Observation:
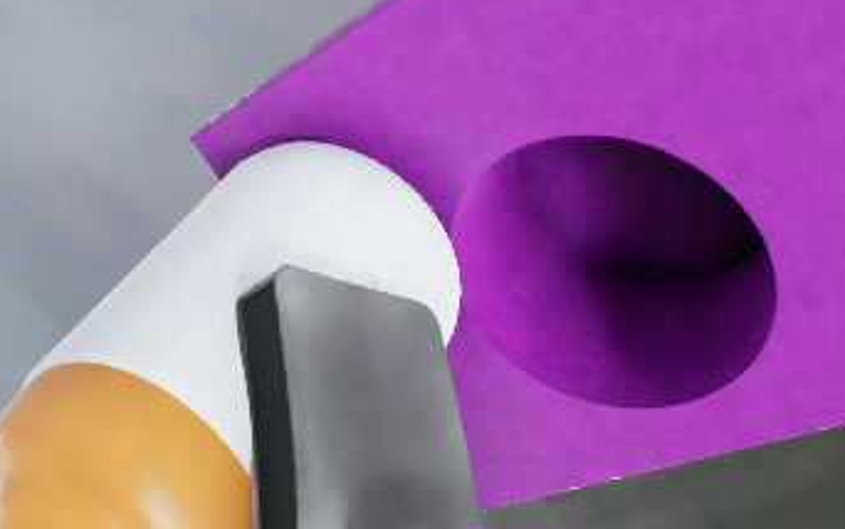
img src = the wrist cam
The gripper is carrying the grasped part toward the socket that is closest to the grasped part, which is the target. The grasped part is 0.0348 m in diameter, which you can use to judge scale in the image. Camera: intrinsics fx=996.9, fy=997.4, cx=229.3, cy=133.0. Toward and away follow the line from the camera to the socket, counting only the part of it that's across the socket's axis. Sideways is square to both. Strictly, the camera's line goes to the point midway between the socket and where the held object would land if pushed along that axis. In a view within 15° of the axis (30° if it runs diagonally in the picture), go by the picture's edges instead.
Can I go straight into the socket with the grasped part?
Not yet. Move the grasped part 27.4 mm to the right and 17.5 mm nearer to the camera. Then guide it straight in.

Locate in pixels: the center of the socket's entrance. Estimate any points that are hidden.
[600, 277]

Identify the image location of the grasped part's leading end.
[336, 256]

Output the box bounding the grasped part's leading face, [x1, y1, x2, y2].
[226, 139, 461, 365]

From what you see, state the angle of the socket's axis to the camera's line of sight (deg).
33

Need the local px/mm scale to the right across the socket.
9.3

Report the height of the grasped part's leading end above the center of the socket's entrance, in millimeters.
1.7

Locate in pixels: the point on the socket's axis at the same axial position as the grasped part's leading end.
[596, 285]

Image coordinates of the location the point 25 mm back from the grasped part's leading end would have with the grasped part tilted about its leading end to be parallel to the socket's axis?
[243, 366]

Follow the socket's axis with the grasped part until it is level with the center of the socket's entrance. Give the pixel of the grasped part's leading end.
[342, 250]

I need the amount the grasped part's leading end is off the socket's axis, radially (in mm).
32.5
